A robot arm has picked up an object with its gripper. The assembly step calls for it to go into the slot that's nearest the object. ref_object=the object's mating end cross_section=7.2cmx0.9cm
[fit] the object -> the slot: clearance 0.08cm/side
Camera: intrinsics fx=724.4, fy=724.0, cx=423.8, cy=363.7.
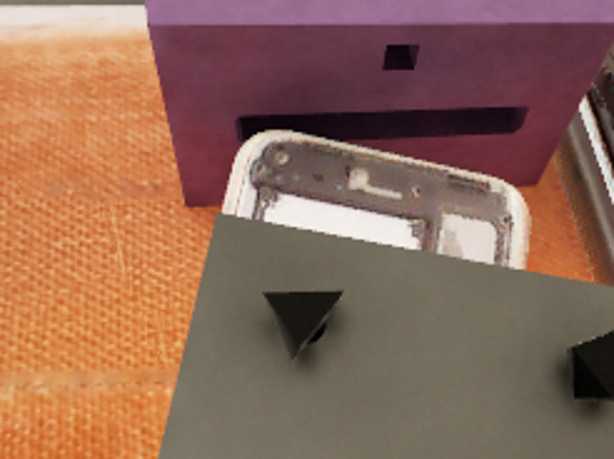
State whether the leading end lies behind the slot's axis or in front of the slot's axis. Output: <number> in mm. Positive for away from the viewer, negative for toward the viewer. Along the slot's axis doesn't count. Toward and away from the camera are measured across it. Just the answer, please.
2

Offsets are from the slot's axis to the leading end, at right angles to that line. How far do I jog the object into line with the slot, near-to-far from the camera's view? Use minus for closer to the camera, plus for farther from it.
-2 mm

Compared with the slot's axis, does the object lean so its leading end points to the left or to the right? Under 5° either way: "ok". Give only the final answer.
right

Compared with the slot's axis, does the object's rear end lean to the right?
no

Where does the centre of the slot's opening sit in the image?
(387, 125)

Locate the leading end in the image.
(391, 161)

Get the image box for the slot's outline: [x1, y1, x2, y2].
[234, 105, 531, 145]

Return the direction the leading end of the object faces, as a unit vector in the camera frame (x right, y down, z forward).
[0.13, -0.94, 0.32]

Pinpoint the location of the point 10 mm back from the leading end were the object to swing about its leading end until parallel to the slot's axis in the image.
(398, 195)

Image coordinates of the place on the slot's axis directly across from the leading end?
(394, 155)

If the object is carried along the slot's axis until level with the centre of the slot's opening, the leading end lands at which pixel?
(384, 130)
